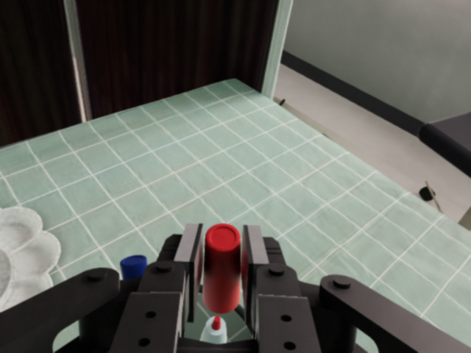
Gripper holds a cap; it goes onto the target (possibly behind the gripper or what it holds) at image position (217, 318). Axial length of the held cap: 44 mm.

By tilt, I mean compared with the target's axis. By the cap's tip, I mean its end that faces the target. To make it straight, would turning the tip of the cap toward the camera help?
Yes
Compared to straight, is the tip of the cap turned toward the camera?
No
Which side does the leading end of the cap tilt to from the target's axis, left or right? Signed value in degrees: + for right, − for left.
4.2
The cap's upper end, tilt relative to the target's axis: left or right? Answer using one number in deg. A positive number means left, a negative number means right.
4.2
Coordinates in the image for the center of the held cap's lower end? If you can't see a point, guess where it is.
[221, 296]
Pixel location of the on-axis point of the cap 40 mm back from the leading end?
[222, 243]
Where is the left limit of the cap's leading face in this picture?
[202, 293]
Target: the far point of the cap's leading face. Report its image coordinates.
[224, 279]
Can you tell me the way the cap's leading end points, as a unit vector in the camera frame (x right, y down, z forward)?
[-0.04, 0.72, 0.69]
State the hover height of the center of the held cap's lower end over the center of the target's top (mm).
21 mm
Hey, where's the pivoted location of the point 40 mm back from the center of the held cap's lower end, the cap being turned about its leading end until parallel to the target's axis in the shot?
[231, 240]
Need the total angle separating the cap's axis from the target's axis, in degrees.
5.0 degrees
